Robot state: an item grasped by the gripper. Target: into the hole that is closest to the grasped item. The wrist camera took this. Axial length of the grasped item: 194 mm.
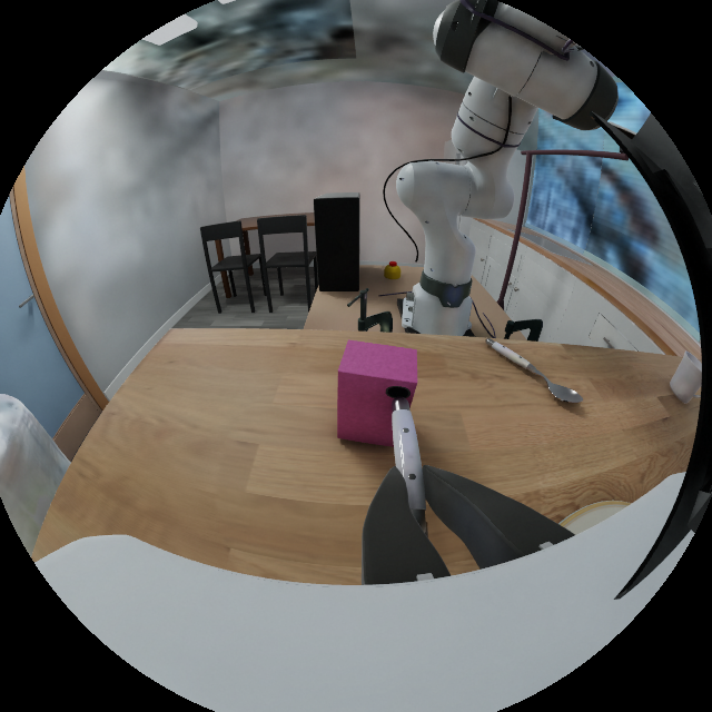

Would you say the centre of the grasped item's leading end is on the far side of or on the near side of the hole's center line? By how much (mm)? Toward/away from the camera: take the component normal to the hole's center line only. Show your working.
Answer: Leading end at (399, 397), hole at (398, 392)
Gap along the axis ≈ 0.7 mm
Pushed straight in, it lands at (399, 397)
Its miss has a component of 4.6 px to the far side
Scale that way ≈ 0.97 px/mm
Offset = 4.6 / 0.97 = 4.7 mm
Answer: 4.7 mm to the far side

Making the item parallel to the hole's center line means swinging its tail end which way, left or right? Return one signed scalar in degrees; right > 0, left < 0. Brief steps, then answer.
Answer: Leading end at (399, 397)
50 mm back along its center line: (407, 457)
If it were straight, that would be at (394, 457)
The difference has a component of 12.9 px right
At about 1.68 px/mm, that's 12.9 / 1.68 = 7.7 mm
Its tail end leans asin(7.7 / 50) = 9° that way, so its leading end points left
Answer: -9

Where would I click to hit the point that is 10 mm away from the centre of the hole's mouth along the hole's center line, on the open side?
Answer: (397, 402)

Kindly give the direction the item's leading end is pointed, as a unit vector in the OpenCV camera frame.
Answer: [0.01, -0.59, 0.81]
